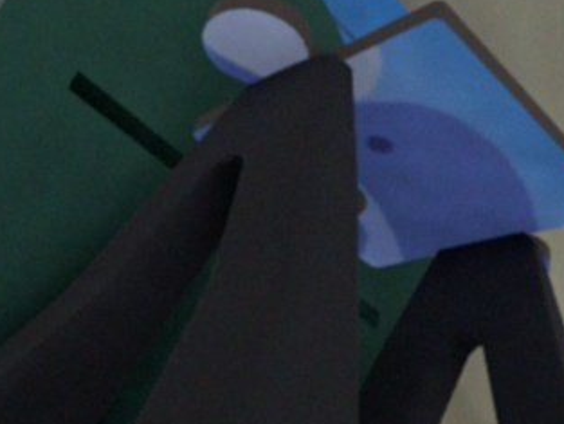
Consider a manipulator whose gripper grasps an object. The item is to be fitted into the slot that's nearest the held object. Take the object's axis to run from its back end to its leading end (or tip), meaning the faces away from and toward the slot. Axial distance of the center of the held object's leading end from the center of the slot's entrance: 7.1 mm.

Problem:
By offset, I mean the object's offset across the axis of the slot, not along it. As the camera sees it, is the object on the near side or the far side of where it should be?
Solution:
the far side
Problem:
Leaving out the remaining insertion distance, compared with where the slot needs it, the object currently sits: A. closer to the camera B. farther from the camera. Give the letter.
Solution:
B
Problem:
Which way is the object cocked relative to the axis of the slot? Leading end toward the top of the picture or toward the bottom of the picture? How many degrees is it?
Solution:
0.4 deg up
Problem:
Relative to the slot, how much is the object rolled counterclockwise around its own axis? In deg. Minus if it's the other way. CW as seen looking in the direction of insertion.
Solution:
+4.4
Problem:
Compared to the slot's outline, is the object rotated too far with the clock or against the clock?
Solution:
against
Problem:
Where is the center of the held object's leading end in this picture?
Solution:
(292, 200)
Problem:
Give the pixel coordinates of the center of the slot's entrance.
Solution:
(246, 217)
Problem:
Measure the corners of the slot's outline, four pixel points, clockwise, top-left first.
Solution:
(77, 69), (380, 313), (376, 330), (67, 88)
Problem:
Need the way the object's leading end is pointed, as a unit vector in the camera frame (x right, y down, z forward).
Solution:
[-0.69, 0.23, 0.69]
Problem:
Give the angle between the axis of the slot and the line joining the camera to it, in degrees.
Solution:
44.7
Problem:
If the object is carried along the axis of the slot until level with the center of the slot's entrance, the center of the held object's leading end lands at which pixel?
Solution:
(260, 211)
